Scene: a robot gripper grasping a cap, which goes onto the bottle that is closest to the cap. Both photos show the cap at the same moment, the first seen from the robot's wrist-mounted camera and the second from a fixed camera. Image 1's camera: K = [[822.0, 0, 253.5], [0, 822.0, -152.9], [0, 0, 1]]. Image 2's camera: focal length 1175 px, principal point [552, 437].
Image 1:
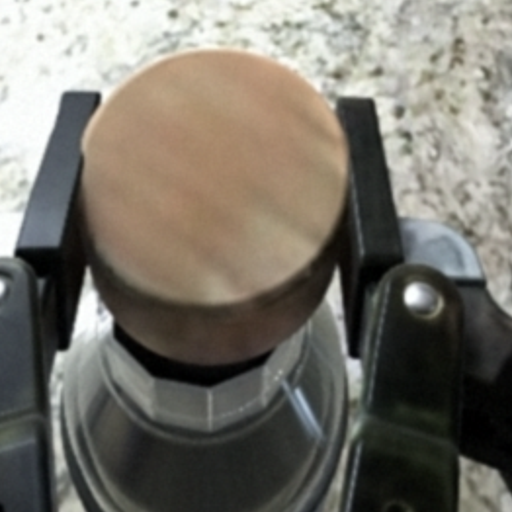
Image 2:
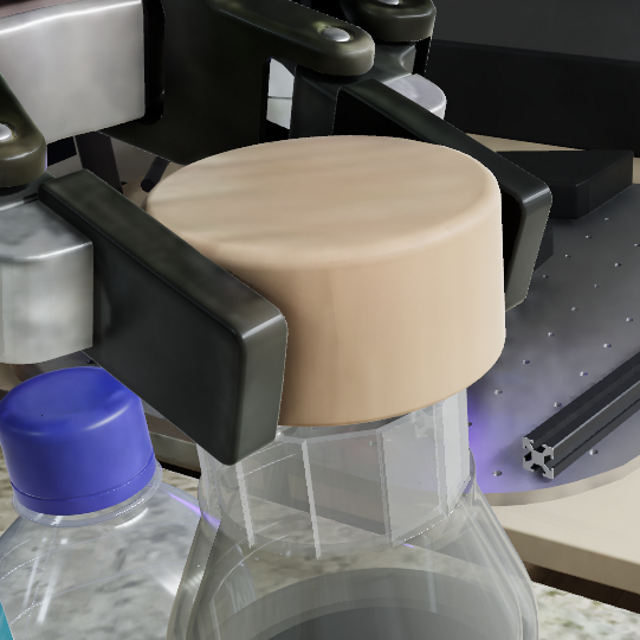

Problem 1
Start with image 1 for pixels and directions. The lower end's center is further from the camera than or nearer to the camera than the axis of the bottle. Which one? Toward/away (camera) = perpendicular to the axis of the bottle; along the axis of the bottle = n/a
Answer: further

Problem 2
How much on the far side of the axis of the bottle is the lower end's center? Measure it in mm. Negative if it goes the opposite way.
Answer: +5.5

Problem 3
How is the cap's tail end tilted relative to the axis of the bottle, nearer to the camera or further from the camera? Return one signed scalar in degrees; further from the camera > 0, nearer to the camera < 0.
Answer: -1
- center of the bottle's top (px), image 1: [202, 270]
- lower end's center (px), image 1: [214, 223]
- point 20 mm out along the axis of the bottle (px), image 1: [201, 220]
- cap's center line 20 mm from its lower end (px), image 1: [214, 170]
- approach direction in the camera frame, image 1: [-0.03, 0.76, 0.65]
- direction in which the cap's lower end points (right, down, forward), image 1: [-0.03, 0.75, 0.66]
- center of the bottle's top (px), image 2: [327, 369]
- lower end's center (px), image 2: [340, 344]
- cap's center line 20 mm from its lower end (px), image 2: [324, 208]
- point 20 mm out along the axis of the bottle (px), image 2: [312, 242]
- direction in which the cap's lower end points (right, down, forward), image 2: [0.01, 0.85, 0.52]
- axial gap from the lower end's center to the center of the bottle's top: 6.8 mm
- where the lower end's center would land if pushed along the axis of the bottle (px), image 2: [344, 386]
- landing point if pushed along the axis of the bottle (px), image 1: [214, 240]
